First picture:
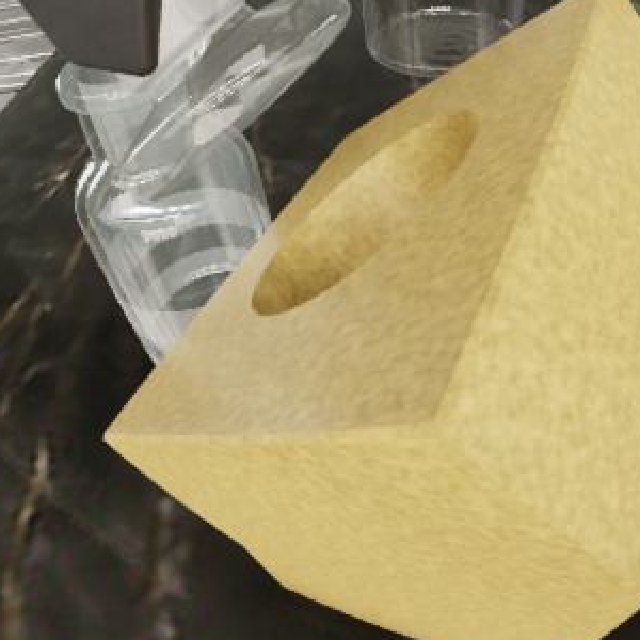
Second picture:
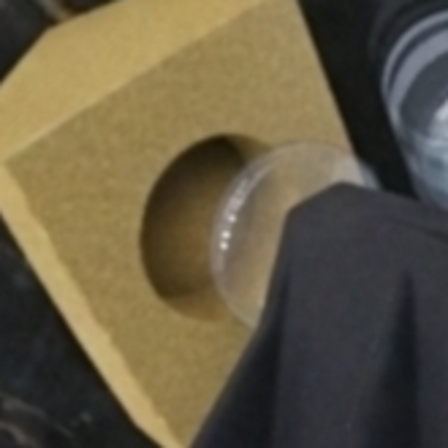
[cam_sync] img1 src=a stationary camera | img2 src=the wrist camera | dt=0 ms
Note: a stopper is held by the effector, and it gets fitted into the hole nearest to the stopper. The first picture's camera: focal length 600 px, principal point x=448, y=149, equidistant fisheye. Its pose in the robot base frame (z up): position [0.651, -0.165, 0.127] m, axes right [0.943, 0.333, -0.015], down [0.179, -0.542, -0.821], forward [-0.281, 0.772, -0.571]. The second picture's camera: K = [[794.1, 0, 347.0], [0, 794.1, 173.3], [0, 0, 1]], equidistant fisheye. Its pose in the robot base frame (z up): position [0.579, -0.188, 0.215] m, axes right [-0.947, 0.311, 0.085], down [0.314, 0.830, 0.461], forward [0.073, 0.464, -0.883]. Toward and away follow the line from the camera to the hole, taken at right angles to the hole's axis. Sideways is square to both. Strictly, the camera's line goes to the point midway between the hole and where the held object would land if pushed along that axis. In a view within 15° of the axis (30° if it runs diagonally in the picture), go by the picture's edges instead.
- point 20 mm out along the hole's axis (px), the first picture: x=261, y=92
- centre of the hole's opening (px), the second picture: x=225, y=229
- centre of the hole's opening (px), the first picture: x=359, y=205
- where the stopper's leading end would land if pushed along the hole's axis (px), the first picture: x=342, y=215
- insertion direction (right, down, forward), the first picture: [0.61, 0.75, 0.26]
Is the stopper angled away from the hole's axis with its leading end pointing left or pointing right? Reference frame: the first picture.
right
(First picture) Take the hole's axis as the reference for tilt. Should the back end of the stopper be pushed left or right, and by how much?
Right, 1.6°
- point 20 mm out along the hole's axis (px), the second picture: x=283, y=251
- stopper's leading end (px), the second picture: x=295, y=239
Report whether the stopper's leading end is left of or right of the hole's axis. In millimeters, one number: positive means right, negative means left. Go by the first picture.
-3
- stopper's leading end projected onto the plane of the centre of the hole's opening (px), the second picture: x=236, y=218
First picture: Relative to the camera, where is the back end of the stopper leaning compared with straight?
Toward the camera
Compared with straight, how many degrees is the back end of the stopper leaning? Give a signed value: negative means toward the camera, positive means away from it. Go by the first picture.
-6.2°
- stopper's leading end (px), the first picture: x=246, y=105
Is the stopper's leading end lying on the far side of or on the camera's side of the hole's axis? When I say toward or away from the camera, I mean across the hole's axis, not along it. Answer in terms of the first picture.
far side
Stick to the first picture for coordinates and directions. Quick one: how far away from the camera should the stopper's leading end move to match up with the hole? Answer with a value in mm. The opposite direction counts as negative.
-2
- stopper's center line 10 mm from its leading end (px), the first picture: x=197, y=49
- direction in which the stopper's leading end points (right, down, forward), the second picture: [-0.59, -0.11, 0.80]
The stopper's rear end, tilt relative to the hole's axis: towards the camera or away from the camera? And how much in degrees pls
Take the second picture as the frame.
6.4 degrees towards
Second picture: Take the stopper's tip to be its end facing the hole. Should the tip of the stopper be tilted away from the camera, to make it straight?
No
